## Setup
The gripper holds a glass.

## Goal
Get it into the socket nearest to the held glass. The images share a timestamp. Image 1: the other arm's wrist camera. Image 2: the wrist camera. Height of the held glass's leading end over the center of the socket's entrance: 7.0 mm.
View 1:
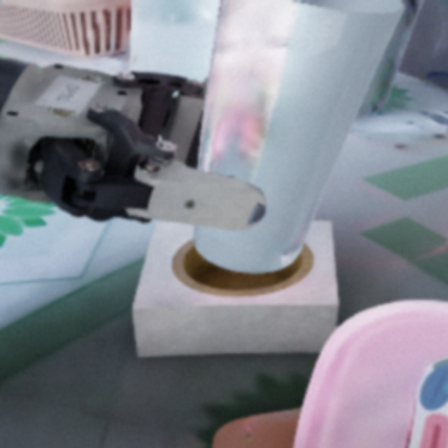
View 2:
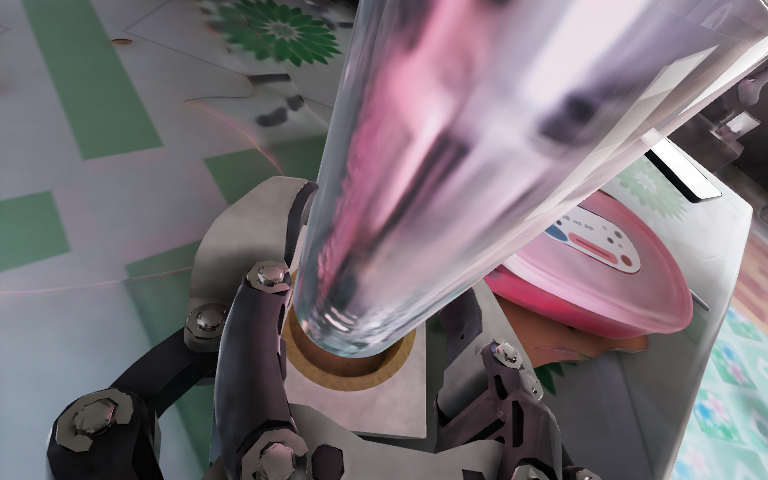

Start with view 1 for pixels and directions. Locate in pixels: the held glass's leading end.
(246, 244)

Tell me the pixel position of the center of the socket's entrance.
(242, 258)

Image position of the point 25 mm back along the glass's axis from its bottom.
(256, 201)

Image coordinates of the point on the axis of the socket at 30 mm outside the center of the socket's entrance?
(244, 205)

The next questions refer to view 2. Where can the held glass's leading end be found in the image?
(349, 304)

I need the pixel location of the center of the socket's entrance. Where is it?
(350, 313)

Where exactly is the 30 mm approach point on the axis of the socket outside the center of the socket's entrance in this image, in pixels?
(367, 288)

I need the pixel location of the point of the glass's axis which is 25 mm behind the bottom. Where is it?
(368, 274)

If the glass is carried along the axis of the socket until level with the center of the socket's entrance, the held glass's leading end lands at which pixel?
(346, 309)

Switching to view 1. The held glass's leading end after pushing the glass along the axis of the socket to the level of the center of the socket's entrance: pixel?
(246, 256)

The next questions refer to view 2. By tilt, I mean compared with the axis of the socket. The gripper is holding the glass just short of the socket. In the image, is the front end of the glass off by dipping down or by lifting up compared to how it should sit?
down

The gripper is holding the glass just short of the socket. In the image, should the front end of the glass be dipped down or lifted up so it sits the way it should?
up

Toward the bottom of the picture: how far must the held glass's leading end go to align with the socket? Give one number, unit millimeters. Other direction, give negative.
1.7

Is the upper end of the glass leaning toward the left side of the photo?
No

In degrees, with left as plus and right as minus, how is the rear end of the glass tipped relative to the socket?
-5°
